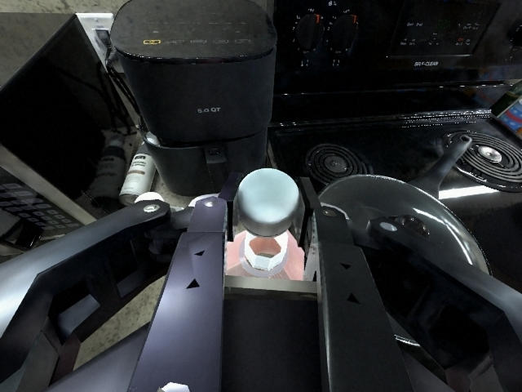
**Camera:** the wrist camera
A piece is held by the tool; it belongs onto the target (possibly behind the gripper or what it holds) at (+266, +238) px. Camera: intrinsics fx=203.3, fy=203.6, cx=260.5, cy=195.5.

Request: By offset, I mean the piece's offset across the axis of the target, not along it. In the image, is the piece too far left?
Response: Yes
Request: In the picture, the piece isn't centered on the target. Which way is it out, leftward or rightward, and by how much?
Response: Leftward, 2.9 mm
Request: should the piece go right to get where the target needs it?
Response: yes
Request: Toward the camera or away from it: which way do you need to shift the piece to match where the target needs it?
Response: Toward
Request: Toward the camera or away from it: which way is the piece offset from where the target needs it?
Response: Away
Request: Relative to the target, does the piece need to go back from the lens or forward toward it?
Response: Forward toward the lens, 11.0 mm.
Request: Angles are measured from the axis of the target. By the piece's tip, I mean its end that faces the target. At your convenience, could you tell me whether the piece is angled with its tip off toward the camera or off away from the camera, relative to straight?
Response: Away
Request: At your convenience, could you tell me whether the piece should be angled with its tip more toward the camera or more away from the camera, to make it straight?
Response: Toward
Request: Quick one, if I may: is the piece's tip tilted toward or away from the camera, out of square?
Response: Away
